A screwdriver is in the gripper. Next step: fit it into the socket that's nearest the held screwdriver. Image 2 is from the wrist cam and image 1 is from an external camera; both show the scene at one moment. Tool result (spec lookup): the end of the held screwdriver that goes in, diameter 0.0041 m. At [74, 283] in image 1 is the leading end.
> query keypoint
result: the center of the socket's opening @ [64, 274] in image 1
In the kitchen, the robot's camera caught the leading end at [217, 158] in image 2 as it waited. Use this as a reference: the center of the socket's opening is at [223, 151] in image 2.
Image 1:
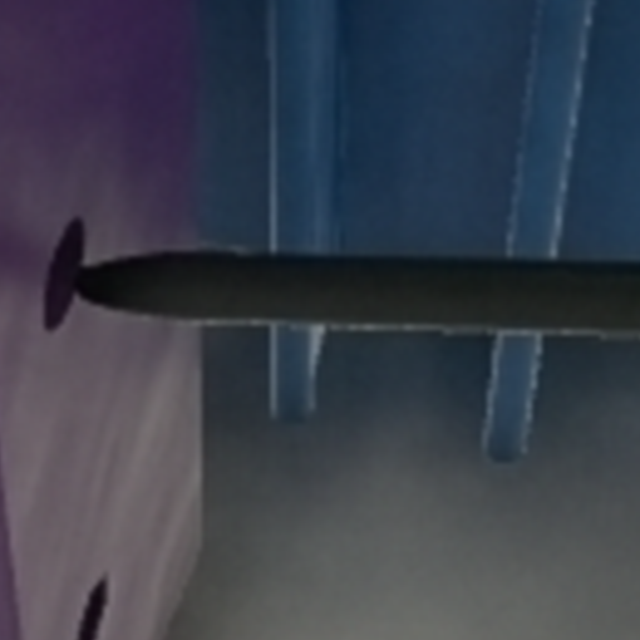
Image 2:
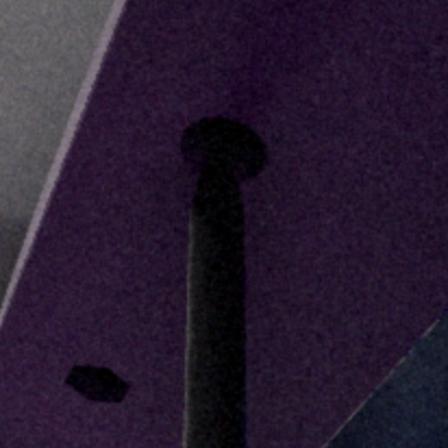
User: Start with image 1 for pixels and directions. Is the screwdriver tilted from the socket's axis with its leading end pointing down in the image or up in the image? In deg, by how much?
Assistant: 12° down
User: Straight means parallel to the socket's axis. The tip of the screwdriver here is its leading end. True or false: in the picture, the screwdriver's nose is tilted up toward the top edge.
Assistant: False
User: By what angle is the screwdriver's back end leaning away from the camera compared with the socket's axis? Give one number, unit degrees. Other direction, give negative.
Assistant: -2
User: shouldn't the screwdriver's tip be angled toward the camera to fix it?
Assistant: yes
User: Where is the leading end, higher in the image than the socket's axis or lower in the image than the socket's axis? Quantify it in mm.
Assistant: 0 mm
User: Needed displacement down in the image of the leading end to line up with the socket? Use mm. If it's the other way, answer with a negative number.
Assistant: 0
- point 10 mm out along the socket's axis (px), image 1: [226, 315]
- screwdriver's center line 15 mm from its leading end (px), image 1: [328, 290]
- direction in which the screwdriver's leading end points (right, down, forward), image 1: [-0.93, -0.05, 0.35]
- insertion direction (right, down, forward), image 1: [-0.91, -0.26, 0.31]
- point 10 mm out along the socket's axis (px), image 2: [197, 248]
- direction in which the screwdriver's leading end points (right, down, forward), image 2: [0.04, -0.80, 0.59]
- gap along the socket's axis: 1 mm
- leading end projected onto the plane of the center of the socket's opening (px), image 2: [219, 152]
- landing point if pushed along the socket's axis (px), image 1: [63, 280]
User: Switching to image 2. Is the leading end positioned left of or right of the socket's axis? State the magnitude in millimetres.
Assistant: 0 mm
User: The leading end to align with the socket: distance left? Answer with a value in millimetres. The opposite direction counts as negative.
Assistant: 0
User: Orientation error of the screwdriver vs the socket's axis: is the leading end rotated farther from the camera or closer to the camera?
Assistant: farther
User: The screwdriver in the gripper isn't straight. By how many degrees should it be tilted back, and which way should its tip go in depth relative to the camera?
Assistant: 7°, tip toward the camera
